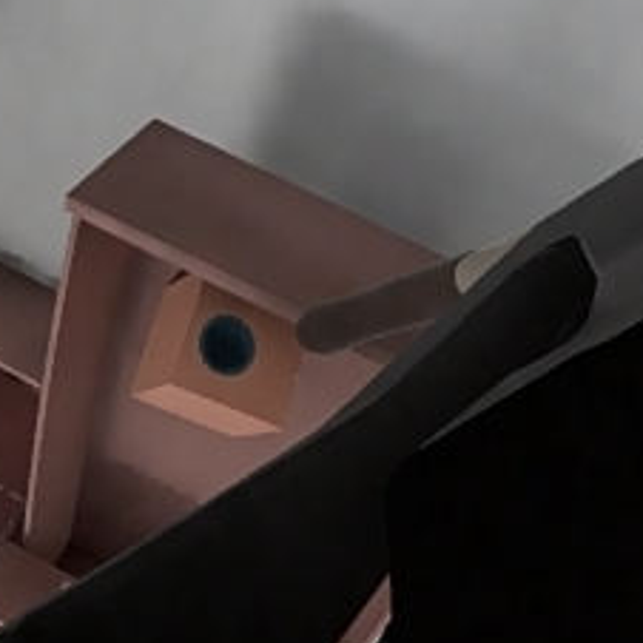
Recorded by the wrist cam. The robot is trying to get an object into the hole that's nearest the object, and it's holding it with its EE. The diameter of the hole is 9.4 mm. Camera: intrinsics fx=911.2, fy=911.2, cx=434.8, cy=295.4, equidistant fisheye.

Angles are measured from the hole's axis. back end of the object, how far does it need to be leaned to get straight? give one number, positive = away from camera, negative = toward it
+5°

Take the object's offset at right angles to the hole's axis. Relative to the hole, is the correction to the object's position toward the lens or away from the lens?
Toward the lens

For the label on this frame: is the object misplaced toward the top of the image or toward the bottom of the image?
Bottom
